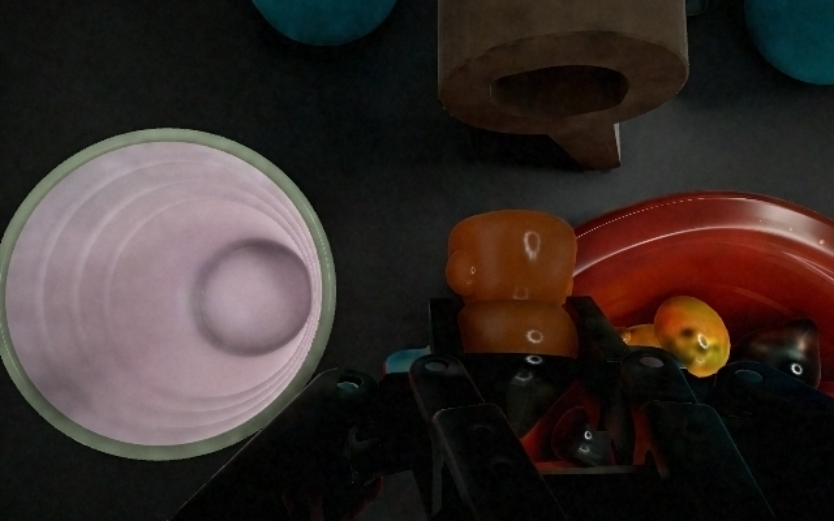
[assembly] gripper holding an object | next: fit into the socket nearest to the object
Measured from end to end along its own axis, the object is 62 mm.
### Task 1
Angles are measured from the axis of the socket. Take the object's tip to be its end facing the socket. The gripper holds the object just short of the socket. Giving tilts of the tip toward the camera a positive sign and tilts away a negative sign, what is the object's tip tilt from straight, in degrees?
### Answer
-7°
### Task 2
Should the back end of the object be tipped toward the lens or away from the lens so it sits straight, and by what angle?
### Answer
Away from the lens, 7°
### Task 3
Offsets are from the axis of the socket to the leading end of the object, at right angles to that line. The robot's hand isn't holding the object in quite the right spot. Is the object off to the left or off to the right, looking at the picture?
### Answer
It's off to the left.
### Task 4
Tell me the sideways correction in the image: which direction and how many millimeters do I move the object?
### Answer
Right, 14.5 mm
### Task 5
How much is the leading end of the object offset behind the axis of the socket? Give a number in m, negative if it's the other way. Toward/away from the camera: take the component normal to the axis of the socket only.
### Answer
0.0083
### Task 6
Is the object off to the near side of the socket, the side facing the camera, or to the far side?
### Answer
far
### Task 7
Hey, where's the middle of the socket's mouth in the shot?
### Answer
[557, 94]
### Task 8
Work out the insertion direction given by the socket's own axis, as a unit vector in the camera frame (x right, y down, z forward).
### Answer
[0.01, -0.99, 0.13]
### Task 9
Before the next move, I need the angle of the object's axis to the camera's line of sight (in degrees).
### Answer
72°
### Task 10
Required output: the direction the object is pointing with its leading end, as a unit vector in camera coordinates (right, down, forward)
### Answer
[0.02, -0.97, 0.25]
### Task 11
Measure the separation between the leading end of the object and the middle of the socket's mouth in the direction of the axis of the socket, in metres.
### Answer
0.0346 m
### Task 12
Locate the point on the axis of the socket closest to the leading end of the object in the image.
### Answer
[560, 214]
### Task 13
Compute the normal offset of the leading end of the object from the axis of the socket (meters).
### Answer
0.0167 m
